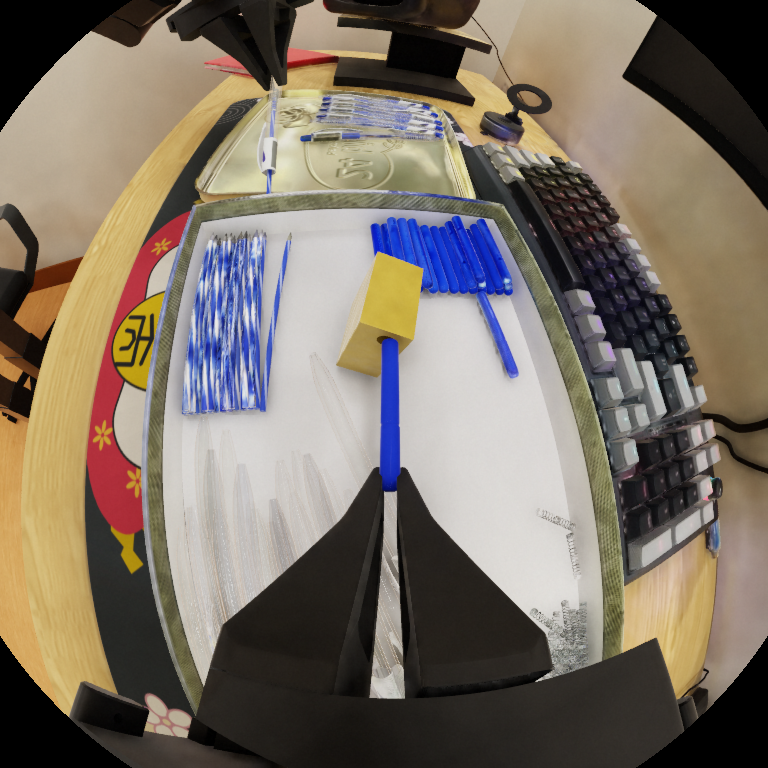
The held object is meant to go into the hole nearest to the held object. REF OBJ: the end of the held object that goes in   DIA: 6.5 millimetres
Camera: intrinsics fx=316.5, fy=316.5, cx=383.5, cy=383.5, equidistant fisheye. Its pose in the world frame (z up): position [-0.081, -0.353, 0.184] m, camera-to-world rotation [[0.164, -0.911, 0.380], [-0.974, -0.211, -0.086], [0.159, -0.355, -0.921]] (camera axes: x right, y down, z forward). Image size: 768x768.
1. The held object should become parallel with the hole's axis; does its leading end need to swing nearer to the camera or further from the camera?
Nearer
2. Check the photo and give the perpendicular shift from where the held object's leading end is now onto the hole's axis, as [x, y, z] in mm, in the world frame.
[0.0, 1.7, -0.2]
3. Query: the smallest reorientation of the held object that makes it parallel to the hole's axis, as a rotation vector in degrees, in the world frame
[0, -7, -8]
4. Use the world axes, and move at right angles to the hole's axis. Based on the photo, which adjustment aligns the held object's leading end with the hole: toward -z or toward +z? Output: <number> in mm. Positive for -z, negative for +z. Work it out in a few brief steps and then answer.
Move to the right ≈ -1.7 mm, along [0.00, -1.00, 0.08]
Move further from the camera ≈ 0.1 mm, along [0.00, -0.08, -1.00]
z: -1.7 × 0.08 + 0.1 × -1.0 = -0.2 mm
Answer: 0.2
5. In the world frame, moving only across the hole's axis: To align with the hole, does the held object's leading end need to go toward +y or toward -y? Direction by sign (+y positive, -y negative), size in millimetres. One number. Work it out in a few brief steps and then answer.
Move to the right ≈ -1.7 mm, along [0.00, -1.00, 0.08]
Move further from the camera ≈ 0.1 mm, along [0.00, -0.08, -1.00]
y: -1.7 × -1.0 + 0.1 × -0.08 = 1.7 mm
Answer: 1.7
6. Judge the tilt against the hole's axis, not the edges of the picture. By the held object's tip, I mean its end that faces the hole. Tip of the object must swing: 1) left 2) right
2
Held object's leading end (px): (389, 343)
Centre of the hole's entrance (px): (385, 340)
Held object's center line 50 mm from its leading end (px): (390, 472)
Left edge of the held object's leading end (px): (381, 342)
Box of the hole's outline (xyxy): [376, 335, 395, 345]
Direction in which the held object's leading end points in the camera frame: [0.01, -0.88, 0.47]
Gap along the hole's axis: 0.6 mm
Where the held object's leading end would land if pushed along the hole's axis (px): (390, 341)
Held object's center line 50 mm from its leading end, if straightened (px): (366, 473)
